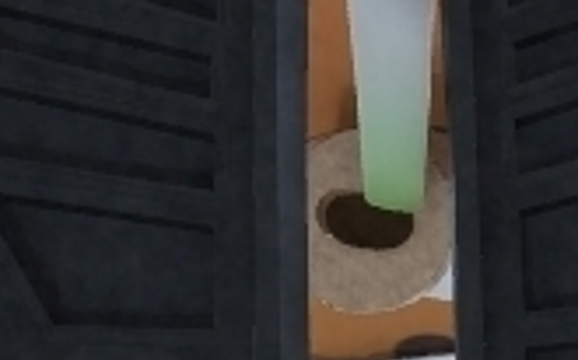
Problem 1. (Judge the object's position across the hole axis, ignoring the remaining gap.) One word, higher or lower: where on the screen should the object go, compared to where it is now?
lower
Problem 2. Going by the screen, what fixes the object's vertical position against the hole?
Bring it lower
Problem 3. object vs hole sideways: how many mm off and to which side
4.3 mm, right
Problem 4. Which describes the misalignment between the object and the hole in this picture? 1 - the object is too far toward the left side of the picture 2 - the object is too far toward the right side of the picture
2
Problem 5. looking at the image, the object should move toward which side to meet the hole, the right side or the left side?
the left side
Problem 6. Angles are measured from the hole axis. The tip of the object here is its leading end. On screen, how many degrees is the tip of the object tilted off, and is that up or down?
8°, down
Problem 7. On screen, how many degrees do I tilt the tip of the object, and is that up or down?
8°, up
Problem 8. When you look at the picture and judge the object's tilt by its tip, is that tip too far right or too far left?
The tip is too far left.
